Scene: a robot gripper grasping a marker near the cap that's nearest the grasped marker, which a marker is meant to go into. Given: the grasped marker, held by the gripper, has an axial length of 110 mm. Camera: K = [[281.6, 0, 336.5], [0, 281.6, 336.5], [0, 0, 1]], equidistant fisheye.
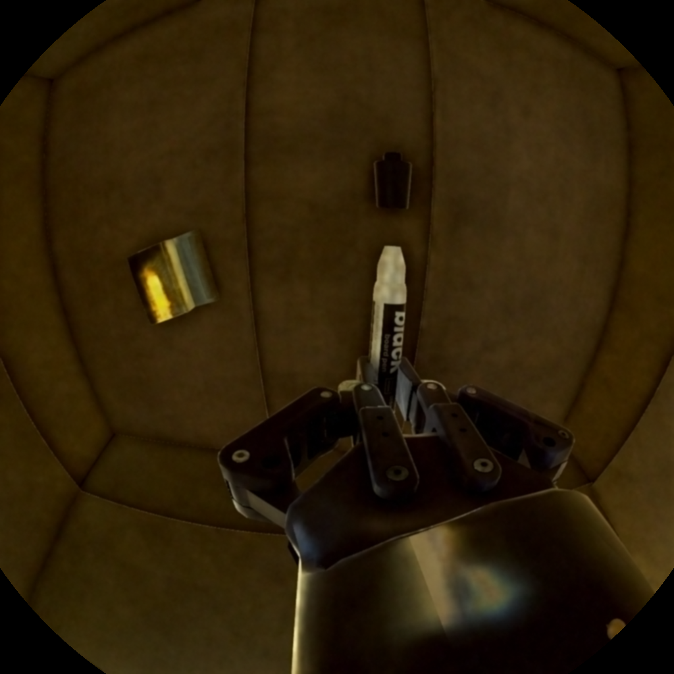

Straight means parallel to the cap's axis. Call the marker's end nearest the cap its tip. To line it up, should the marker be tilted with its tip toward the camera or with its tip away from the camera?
Tilt it 10° with its tip toward the camera.
